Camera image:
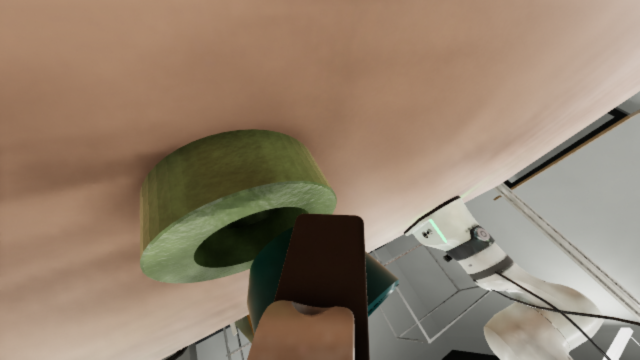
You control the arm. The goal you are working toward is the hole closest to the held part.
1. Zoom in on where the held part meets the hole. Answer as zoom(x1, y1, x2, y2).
zoom(190, 70, 480, 360)
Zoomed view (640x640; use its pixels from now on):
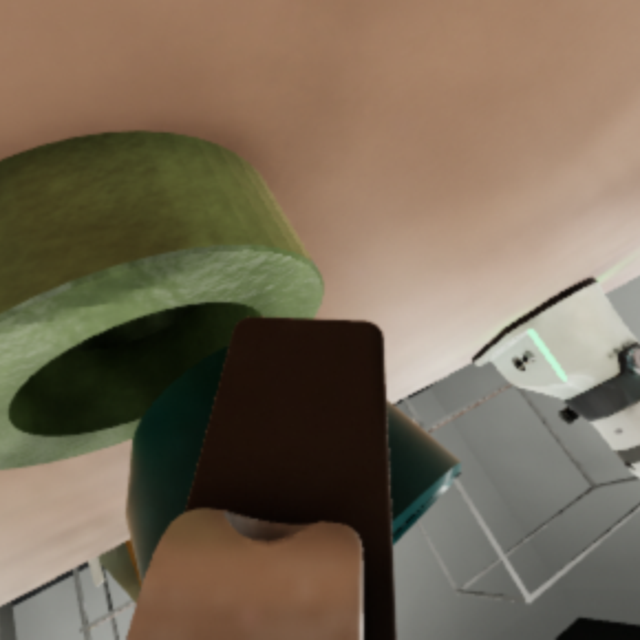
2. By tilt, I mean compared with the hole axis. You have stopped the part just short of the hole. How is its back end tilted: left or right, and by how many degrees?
Right, 10°
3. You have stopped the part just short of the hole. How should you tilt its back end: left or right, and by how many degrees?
Left, 10°
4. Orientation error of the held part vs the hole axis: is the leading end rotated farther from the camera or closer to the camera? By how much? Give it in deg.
10° farther
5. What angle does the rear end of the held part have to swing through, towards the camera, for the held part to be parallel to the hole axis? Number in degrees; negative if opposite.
-10
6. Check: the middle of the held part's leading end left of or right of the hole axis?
Right
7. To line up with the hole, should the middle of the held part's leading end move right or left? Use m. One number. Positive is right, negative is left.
-0.0126
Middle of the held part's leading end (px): x=220, y=401
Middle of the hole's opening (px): x=152, y=374
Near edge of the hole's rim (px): x=125, y=322
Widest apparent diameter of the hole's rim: 272 px
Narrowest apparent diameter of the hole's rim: 96 px
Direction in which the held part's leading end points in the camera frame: [-0.59, -0.58, 0.56]
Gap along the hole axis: 0.0125 m
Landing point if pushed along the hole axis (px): x=202, y=356
